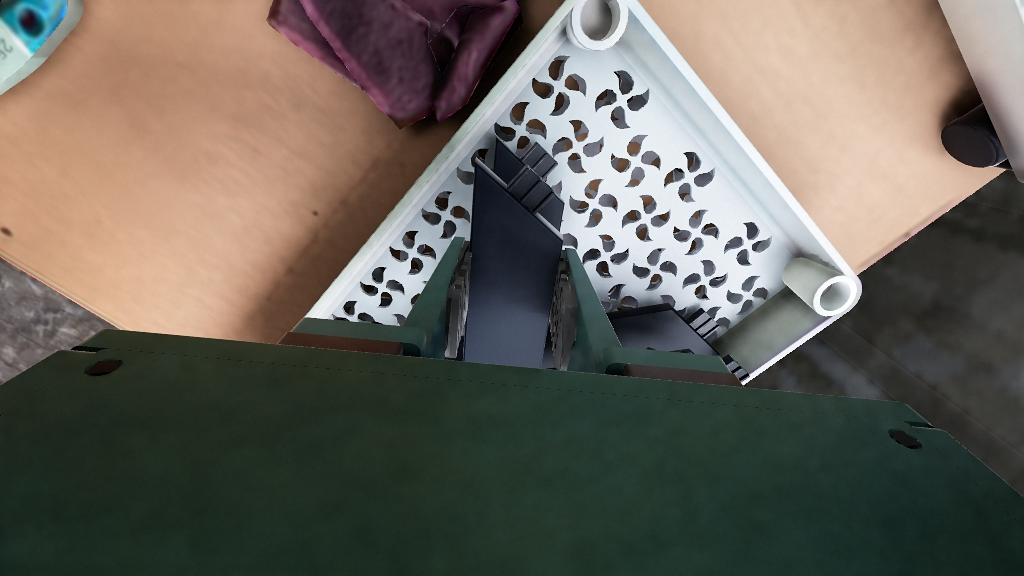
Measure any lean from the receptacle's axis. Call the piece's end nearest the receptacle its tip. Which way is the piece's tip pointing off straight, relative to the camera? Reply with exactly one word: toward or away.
toward
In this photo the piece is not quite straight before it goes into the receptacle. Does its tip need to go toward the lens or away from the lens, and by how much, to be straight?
Away from the lens, 5°
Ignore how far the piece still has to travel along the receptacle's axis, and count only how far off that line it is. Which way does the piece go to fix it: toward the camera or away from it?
Toward the camera, 1.6 mm.
